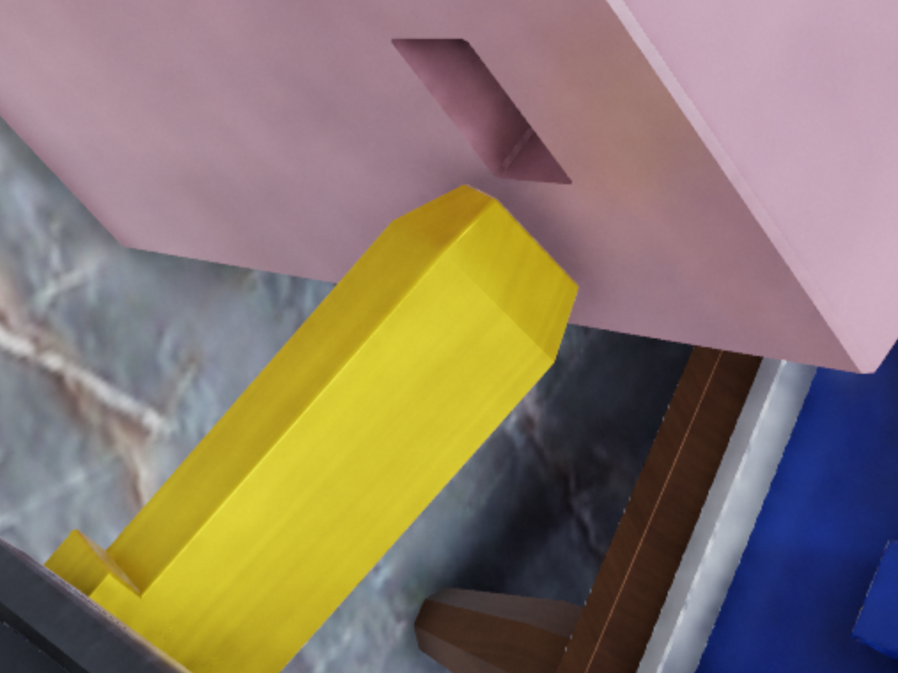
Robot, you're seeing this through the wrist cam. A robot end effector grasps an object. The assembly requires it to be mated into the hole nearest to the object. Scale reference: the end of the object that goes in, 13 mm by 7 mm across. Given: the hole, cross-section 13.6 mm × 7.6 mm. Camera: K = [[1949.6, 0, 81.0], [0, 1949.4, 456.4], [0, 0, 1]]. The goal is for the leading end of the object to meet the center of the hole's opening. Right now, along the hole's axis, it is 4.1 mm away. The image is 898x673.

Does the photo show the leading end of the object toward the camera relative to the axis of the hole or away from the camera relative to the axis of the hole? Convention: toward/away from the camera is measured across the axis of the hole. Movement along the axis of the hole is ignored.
away

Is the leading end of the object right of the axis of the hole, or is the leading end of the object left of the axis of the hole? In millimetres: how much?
right, 7 mm

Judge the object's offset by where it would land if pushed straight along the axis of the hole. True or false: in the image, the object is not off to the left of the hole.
True

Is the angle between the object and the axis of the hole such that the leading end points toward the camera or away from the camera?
toward

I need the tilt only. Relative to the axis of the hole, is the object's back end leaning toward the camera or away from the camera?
away

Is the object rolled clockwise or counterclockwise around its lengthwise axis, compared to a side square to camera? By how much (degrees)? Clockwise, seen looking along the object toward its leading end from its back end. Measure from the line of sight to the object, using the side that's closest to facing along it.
clockwise, 35.7°

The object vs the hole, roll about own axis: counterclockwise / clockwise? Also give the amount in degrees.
counterclockwise, 0.1°

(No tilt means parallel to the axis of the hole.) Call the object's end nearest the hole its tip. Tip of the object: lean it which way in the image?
Left

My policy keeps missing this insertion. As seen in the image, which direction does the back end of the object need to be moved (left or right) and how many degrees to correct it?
Right, 4.5 degrees
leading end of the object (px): [523, 234]
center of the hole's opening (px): [481, 111]
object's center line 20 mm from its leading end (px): [325, 461]
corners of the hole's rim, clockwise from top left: [388, 38], [465, 38], [574, 184], [495, 178]
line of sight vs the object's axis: 81.2°
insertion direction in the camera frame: [0.60, -0.78, 0.19]
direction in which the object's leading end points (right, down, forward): [0.65, -0.75, -0.08]
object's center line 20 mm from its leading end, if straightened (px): [351, 469]
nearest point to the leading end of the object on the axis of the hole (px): [446, 158]
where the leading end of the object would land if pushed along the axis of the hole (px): [557, 188]
